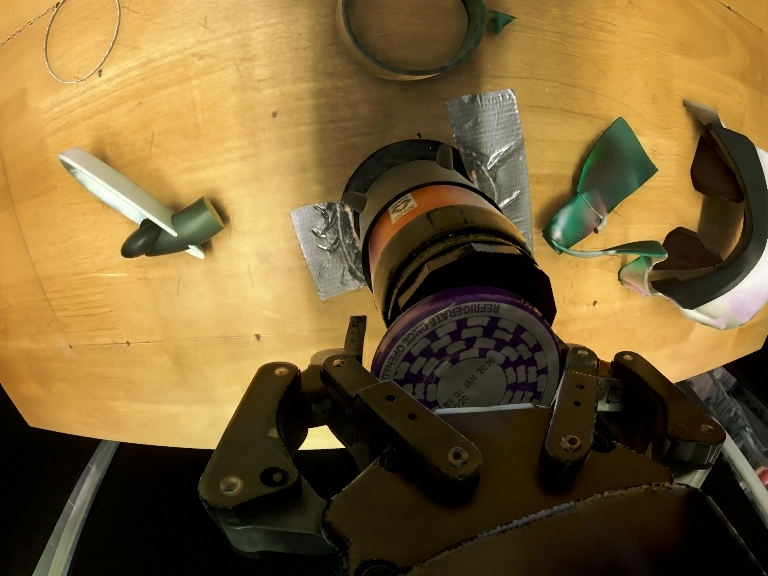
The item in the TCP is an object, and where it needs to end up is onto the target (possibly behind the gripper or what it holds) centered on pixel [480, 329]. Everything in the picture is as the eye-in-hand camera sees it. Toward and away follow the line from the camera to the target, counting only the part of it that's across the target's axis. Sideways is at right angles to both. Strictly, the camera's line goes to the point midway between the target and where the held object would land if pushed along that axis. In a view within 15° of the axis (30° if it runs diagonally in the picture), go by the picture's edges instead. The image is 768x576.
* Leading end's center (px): (466, 377)
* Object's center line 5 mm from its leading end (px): (470, 384)
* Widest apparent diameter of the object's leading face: 190 px
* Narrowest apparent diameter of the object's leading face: 157 px
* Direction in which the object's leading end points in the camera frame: [-0.02, -0.29, 0.96]
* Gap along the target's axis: 9 mm
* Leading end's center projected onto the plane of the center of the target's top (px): (460, 361)

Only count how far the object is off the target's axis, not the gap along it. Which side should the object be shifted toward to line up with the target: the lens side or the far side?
the lens side

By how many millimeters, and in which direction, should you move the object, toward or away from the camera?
10 mm toward the camera

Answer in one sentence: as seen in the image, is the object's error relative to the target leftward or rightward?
Its error is leftward.

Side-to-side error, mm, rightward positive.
-11 mm

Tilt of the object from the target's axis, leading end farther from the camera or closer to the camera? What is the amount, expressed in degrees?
11° farther
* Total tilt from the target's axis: 11°
